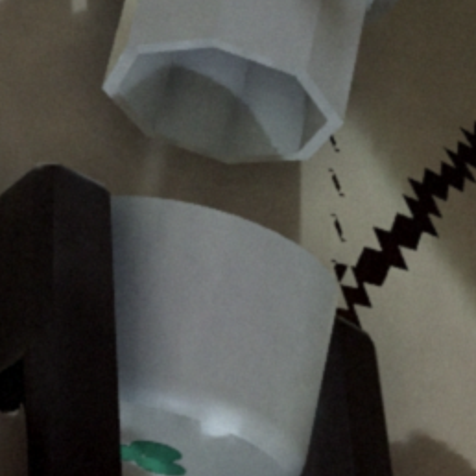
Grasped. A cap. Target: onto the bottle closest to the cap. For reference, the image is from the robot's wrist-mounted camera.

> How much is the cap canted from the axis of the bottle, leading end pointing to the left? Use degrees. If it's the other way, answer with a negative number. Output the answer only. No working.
0
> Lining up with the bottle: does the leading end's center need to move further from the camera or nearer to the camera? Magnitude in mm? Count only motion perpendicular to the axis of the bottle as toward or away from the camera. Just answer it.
2.5 mm nearer
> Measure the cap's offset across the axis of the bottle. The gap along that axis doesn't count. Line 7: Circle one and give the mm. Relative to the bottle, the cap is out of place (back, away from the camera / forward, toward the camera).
Back, away from the camera, 2.5 mm
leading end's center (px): (187,271)
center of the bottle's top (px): (220,105)
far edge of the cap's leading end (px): (174,325)
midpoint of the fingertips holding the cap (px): (162,301)
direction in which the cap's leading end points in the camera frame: [0.21, -0.90, 0.38]
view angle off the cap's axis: 67°
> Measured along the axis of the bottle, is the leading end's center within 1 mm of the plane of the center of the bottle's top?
no
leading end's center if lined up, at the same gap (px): (183,259)
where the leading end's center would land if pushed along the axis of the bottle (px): (223,118)
